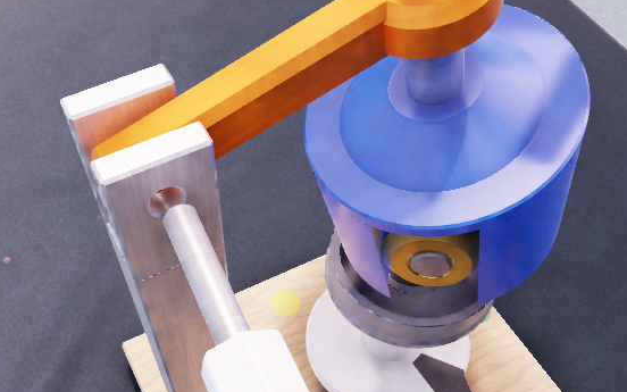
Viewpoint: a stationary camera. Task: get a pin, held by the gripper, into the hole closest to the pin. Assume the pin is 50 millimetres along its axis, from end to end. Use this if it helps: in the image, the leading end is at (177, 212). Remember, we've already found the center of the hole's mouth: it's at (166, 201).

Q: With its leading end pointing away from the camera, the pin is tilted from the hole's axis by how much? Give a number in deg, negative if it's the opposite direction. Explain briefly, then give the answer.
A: If it were straight, the pin would be seen about 52° from end-on
It's seen about 56° from end-on
Its rear end leans 56 - 52 = 4° away from the camera, so its leading end points towards the camera
Answer: -4
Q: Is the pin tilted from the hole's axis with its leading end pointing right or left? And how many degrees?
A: 4° right
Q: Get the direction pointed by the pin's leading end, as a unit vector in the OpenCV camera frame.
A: [-0.38, -0.83, 0.40]
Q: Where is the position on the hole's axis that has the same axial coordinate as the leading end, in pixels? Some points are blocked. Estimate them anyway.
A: (173, 214)
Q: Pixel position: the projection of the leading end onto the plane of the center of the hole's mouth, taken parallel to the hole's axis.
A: (170, 199)
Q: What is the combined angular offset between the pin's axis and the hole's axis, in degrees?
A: 5
